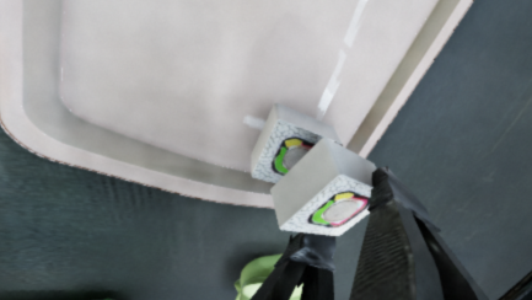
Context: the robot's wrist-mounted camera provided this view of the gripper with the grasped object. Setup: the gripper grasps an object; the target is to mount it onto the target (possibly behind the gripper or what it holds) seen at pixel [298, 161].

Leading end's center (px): (325, 175)
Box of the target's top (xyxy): [249, 118, 344, 194]
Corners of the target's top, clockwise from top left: (277, 118), (344, 145), (314, 194), (249, 178)
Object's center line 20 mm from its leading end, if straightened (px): (335, 203)
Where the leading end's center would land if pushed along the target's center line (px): (317, 153)
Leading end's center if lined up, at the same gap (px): (304, 184)
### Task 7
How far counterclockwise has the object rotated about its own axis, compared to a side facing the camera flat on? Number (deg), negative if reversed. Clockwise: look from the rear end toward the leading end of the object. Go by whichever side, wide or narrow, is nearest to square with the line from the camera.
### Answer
+33
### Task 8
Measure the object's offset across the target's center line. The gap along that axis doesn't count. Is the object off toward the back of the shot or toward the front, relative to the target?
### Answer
Toward the front
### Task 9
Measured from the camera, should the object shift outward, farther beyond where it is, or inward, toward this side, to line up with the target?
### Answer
Outward
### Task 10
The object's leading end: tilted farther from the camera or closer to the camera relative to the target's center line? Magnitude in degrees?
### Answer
Closer, 14°
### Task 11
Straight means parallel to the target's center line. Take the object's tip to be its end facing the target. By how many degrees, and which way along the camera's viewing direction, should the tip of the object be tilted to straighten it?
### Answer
14° away from the camera
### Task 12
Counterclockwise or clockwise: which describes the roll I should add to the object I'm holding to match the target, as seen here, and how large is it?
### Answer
Counterclockwise, 12°.
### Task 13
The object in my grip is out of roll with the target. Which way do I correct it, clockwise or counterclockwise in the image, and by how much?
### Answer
Counterclockwise, by 12°.
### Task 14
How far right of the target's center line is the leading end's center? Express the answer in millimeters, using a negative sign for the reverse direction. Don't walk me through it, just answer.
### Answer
+11
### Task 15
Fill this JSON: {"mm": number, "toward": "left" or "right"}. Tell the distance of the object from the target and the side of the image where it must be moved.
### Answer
{"mm": 11, "toward": "left"}
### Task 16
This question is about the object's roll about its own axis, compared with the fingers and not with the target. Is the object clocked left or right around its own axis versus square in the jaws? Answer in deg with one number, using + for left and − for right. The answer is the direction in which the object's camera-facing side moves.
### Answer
-5
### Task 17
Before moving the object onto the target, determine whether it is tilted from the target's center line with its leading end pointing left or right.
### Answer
Left
